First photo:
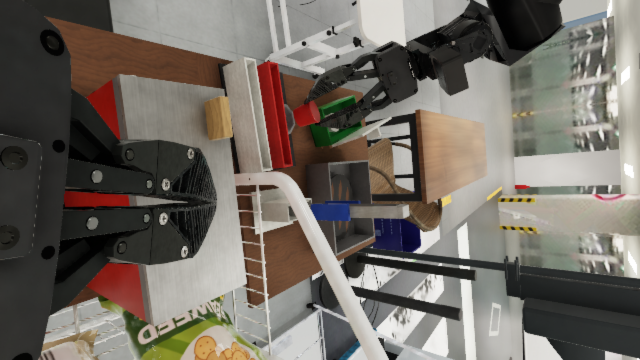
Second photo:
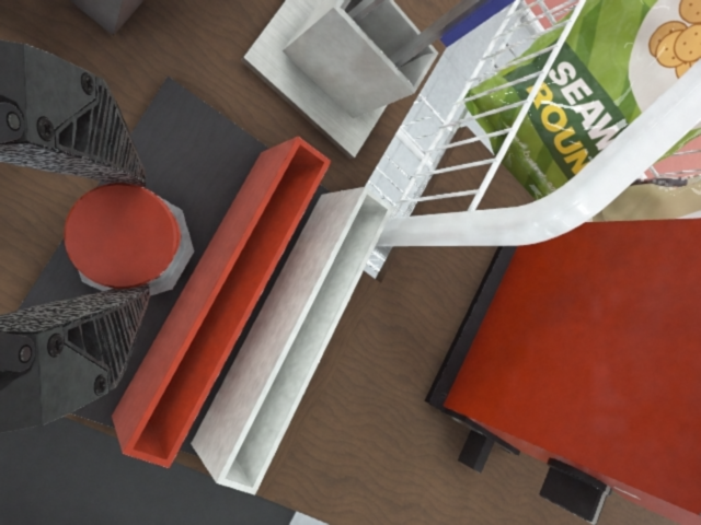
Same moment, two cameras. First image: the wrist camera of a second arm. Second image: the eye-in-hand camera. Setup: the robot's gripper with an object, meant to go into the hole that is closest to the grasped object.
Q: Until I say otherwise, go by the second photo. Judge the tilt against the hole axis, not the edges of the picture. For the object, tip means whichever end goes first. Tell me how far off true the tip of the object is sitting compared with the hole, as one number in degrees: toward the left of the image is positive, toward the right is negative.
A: -21°
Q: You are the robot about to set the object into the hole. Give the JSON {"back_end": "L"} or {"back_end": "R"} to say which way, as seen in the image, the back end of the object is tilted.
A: {"back_end": "L"}
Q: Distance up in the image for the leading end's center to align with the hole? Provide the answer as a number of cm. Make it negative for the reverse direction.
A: -0.4
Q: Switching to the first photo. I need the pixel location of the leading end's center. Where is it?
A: (297, 118)
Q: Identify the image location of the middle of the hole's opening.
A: (284, 119)
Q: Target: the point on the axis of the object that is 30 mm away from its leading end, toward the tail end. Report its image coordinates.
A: (313, 111)
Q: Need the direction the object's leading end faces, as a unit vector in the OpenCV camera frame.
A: [-0.89, 0.27, 0.37]
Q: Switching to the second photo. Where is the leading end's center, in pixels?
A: (142, 235)
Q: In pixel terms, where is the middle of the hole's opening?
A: (134, 244)
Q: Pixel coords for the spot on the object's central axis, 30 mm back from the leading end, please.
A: (123, 236)
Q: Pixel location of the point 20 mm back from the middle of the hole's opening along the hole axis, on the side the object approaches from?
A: (140, 244)
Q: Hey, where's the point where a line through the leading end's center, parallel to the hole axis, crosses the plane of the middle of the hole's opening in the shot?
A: (133, 236)
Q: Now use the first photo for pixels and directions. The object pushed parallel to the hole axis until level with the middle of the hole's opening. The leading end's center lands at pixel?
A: (285, 120)
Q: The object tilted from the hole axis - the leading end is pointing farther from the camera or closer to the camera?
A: Closer
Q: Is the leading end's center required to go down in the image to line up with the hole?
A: No
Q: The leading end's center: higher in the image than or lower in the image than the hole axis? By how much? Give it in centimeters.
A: Lower, 0.3 cm
